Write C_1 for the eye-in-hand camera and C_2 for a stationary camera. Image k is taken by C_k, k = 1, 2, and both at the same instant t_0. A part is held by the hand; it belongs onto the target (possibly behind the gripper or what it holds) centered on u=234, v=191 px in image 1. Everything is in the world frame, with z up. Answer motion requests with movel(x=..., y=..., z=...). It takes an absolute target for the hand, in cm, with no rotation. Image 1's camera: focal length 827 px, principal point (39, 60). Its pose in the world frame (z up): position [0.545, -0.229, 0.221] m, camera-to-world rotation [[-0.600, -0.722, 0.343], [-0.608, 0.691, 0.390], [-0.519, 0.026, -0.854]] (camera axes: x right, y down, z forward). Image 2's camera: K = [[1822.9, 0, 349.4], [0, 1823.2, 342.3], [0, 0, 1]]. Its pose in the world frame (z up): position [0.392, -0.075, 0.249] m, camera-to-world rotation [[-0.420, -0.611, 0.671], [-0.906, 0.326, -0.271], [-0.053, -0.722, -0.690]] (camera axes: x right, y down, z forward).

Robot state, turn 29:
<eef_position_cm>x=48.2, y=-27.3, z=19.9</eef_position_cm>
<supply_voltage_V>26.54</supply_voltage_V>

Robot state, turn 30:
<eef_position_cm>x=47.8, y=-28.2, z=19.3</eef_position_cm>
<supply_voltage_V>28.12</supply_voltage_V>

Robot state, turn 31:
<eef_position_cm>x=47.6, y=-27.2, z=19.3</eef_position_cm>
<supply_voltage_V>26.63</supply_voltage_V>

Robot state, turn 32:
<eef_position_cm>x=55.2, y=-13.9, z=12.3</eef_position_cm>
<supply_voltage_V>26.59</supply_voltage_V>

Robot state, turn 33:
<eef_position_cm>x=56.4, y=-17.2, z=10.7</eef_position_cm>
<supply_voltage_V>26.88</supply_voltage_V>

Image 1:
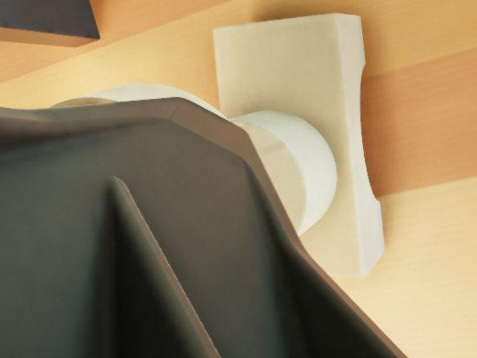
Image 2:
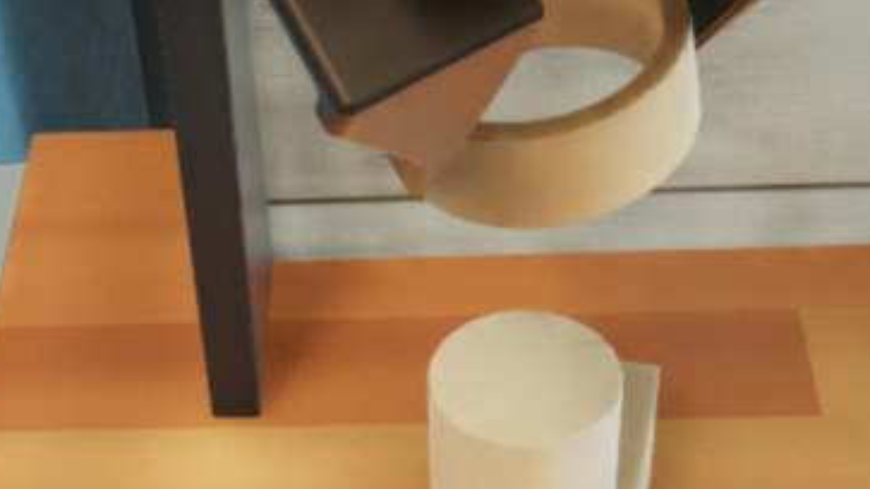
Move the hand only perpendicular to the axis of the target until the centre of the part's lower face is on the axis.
movel(x=56.2, y=-16.8, z=10.7)
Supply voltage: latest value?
26.88 V
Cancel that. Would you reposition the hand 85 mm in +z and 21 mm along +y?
movel(x=56.4, y=-15.1, z=19.2)
